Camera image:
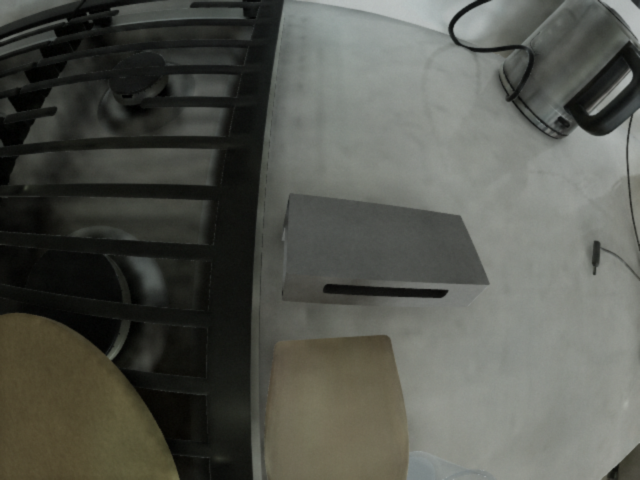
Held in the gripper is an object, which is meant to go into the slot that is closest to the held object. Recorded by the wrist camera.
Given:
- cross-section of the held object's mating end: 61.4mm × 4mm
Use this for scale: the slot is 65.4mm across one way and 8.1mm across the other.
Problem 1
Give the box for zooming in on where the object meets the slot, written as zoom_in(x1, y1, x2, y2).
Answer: zoom_in(180, 110, 550, 480)
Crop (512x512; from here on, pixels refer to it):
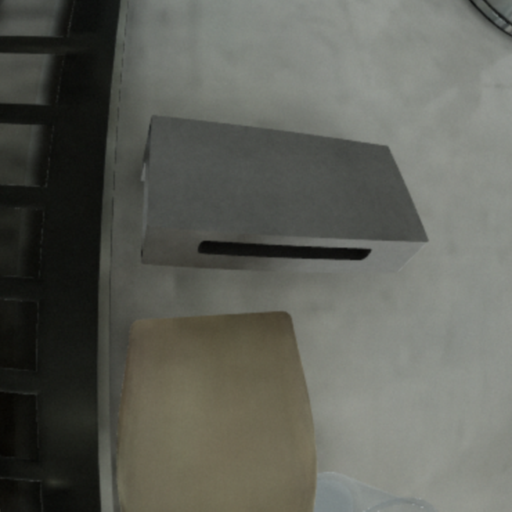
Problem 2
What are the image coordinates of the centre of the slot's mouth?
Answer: [290, 251]
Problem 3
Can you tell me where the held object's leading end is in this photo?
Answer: [210, 316]
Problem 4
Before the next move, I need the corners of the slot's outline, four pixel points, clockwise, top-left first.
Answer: [200, 240], [373, 248], [363, 260], [196, 253]
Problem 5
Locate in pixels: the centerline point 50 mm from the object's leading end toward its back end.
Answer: [215, 443]
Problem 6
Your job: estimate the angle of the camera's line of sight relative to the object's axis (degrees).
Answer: 54.8°
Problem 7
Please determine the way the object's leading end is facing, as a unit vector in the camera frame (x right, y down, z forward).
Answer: [-0.01, -0.59, 0.80]
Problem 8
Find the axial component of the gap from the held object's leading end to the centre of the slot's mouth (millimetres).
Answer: 12 mm
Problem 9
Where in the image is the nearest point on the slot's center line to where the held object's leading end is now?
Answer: [296, 283]
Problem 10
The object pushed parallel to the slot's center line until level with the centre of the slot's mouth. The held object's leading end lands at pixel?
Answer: [208, 286]
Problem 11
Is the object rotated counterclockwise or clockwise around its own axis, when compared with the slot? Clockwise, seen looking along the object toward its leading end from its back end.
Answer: counterclockwise
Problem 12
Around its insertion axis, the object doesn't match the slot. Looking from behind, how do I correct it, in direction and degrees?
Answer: Clockwise by 14.6°
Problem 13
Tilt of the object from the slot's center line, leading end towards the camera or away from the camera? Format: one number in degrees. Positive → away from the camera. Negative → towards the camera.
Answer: 12.1
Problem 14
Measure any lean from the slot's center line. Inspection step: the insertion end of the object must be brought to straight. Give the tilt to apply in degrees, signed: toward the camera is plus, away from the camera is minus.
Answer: 12.1°
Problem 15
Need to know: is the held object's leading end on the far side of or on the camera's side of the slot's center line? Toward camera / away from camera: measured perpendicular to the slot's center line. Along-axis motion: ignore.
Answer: far side
